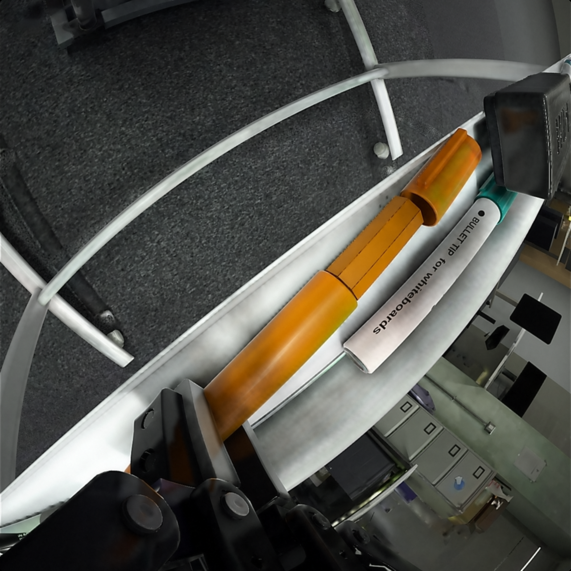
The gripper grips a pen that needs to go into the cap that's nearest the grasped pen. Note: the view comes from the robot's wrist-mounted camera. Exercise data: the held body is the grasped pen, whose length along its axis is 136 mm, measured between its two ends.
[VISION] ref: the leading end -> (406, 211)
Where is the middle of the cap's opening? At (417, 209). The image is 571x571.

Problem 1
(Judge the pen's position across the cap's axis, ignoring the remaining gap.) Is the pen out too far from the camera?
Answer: Yes

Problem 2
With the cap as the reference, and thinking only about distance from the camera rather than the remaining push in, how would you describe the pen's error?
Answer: Further from the camera than the target

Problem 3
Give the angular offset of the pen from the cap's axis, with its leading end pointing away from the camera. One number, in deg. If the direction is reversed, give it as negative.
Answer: 5
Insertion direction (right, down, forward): [0.69, -0.73, 0.02]
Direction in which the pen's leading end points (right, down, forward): [0.69, -0.71, 0.11]
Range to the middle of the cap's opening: 9.7 cm
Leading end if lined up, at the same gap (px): (414, 213)
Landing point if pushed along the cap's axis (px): (410, 207)
